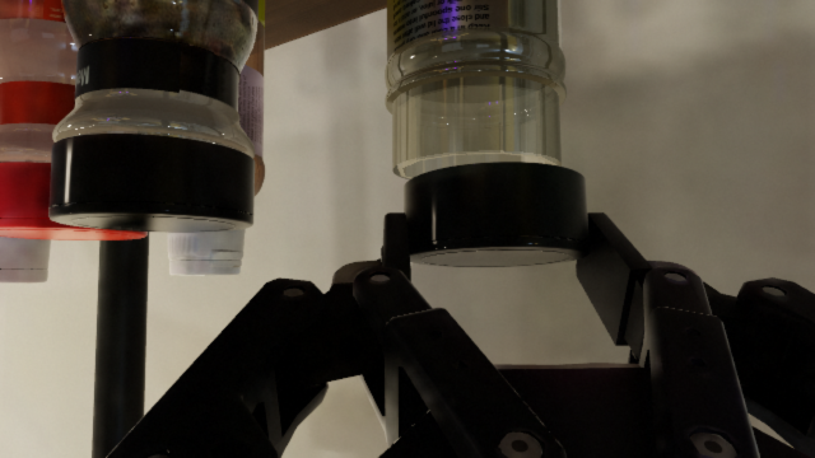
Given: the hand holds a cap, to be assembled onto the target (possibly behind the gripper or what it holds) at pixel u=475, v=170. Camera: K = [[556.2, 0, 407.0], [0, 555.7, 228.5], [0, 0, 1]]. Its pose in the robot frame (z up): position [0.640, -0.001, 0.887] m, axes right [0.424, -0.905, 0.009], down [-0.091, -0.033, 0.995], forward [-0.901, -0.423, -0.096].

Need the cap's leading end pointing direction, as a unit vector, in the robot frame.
[-0.06, -0.03, -1.00]
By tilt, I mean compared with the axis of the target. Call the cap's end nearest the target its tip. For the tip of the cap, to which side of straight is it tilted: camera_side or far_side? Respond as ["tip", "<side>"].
["tip", "far_side"]
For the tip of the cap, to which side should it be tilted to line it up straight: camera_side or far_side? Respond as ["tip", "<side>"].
["tip", "camera_side"]
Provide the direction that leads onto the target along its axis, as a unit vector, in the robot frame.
[0.00, 0.00, -1.00]
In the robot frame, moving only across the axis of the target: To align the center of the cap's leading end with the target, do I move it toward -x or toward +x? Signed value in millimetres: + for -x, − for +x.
2.3
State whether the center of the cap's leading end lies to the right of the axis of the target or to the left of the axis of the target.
right
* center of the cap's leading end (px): (492, 186)
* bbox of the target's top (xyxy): [397, 152, 557, 184]
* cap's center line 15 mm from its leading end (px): (493, 235)
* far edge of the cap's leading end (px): (491, 205)
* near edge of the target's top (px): (473, 152)
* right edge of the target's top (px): (557, 167)
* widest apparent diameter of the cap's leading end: 182 px
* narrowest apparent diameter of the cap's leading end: 43 px
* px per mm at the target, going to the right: 3.3
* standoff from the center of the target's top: 5.1 mm
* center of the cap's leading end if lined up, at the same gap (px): (476, 187)
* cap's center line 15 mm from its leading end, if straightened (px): (493, 235)
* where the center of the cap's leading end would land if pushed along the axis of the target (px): (491, 170)
